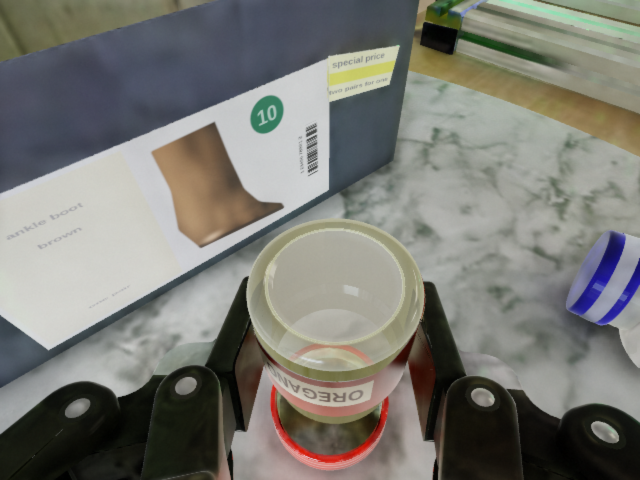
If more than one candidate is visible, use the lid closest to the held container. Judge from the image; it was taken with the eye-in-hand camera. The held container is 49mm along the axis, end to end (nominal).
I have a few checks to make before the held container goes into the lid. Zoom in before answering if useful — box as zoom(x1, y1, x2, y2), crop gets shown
zoom(150, 150, 480, 480)
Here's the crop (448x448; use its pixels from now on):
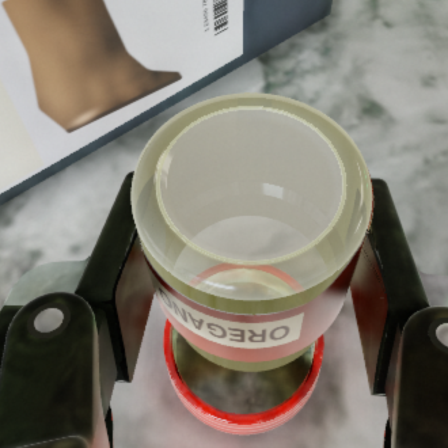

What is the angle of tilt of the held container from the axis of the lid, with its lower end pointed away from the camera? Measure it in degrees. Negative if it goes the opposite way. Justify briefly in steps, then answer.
If it were straight, the held container would be seen about 23° from end-on
It's seen about 23° from end-on
Its back end leans 23 - 23 = 0°
Final answer: 0

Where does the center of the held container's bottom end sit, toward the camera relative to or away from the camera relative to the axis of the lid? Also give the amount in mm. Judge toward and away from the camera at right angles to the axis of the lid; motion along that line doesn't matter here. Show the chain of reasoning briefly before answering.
Lower end at [250, 286], lid at [243, 333]
Gap along the axis ≈ 20.7 mm
Pushed straight in, it lands at [249, 316]
Its miss has a component of 17.0 px away from the camera
Scale that way ≈ 3.66 px/mm
Offset = 17.0 / 3.66 = 4.6 mm
Final answer: 4.6 mm away

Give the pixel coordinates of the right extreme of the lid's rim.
[318, 334]

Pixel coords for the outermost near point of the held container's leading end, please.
[250, 372]

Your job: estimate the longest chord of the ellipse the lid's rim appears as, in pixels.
152

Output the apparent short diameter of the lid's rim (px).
147

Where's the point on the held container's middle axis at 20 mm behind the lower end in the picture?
[250, 248]

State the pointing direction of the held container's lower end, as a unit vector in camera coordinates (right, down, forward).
[0.03, 0.64, 0.76]

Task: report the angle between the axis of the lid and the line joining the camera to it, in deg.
19

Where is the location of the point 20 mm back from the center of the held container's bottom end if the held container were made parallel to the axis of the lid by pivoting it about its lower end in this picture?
[250, 249]
